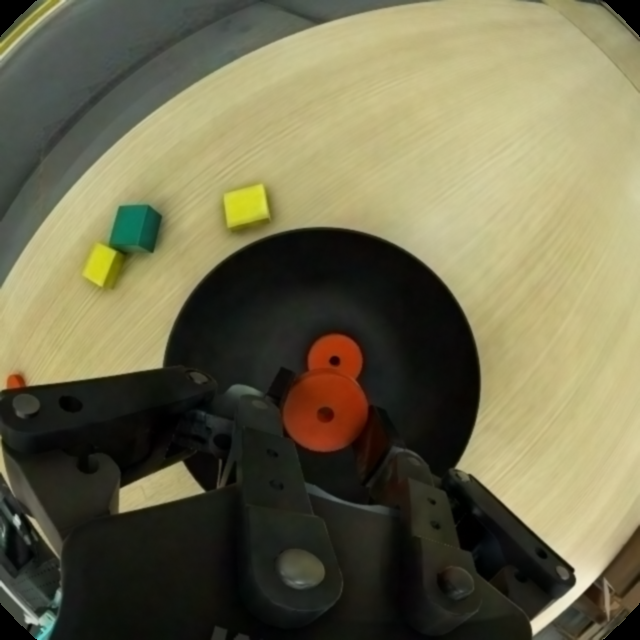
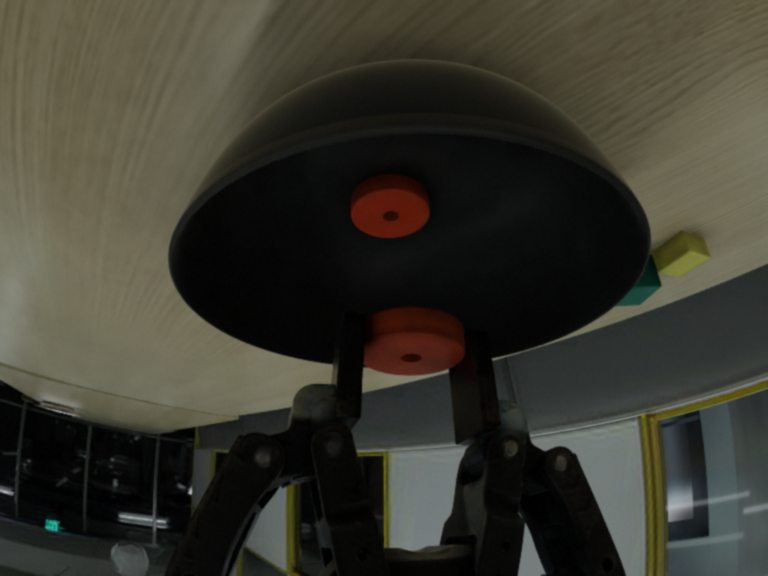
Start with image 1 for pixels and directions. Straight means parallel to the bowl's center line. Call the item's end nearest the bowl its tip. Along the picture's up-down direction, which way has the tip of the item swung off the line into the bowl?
Upward
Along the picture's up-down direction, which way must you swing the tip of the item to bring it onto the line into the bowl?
Downward
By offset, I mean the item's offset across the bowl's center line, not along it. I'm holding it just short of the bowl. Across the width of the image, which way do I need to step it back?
To the left.
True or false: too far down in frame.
True
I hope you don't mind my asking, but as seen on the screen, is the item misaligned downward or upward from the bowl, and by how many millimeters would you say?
Downward, 1.5 mm
